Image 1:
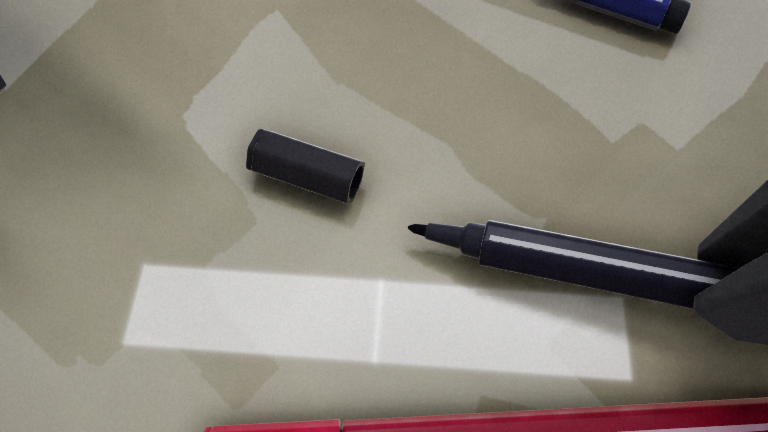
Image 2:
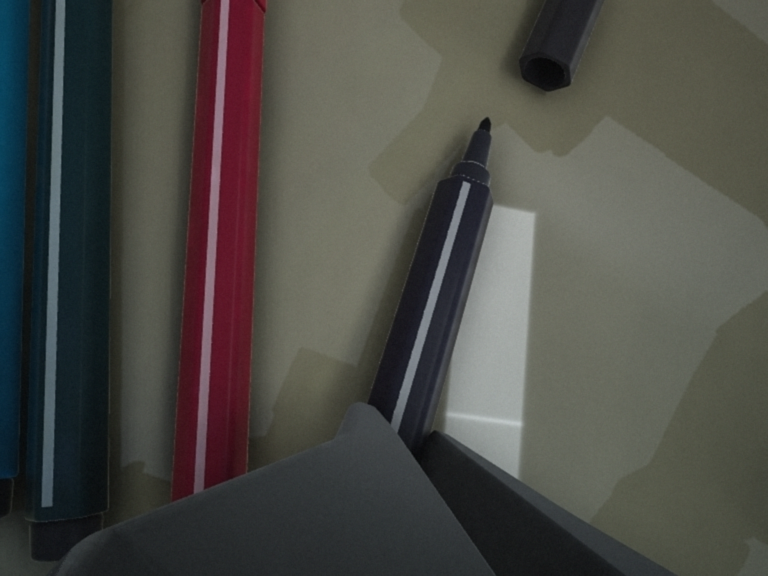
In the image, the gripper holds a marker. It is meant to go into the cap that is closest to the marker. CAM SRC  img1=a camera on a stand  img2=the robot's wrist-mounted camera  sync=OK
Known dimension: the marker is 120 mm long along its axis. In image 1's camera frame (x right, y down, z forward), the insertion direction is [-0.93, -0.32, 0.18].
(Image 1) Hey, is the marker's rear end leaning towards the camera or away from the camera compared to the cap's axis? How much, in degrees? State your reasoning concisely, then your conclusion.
If it were straight, the marker would be seen about 82° from end-on
It's seen about 79° from end-on
Its rear end leans 82 - 79 = 3° towards the camera, so its leading end points away from the camera
Final answer: 3° towards
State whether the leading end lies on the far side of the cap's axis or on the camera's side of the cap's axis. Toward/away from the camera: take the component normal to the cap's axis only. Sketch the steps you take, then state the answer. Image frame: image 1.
Image 1: leading end at (407, 227), cap at (356, 182)
Image 2: leading end at (487, 117), cap at (544, 72)
Let g be the gap along the axis, d the offset away from image 1's camera, and s the offset downward in image 1
s ≈ 5.9 mm
In image 1 it looks 14.3 mm out along the axis: 0.97 g + 0.23 d = 14.3
In image 2 it looks 11.0 mm out along the axis: 0.77 g + 0.6 d + 0.19 s = 11.0
Solving: g = 15.6 mm, d = -3.5 mm
Final answer: Camera's side
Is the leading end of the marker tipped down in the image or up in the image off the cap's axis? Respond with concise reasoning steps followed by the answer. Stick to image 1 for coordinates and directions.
Leading end at (407, 227)
50 mm back along its center line: (635, 272)
If it were straight, that would be at (625, 301)
The difference has a component of 30.9 px up in the image
At about 4.69 px/mm, that's 30.9 / 4.69 = 6.6 mm
Its rear end leans asin(6.6 / 50) = 8° that way, so its leading end points down in the image
Final answer: Down
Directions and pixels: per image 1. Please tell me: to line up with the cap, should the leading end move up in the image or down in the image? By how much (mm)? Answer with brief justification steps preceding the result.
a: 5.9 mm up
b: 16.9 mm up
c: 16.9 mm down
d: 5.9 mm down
Leading end at (407, 227), cap at (356, 182)
Gap along the axis ≈ 15.5 mm
Pushed straight in, it lands at (344, 205)
Its miss has a component of 25.5 px down in the image
Scale that way ≈ 4.29 px/mm
Offset = 25.5 / 4.29 = 5.9 mm
Final answer: a
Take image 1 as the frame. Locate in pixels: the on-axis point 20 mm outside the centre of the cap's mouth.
(436, 209)
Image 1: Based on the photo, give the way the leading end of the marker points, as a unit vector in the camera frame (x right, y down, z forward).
[-0.96, -0.19, 0.22]
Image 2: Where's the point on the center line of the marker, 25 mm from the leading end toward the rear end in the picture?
(455, 226)
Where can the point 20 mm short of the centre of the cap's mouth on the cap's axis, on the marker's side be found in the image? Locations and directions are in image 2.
(510, 153)
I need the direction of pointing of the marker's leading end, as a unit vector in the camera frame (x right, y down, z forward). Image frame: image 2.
[0.29, -0.88, 0.38]
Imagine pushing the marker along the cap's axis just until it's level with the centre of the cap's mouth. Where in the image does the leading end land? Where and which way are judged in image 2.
(515, 56)
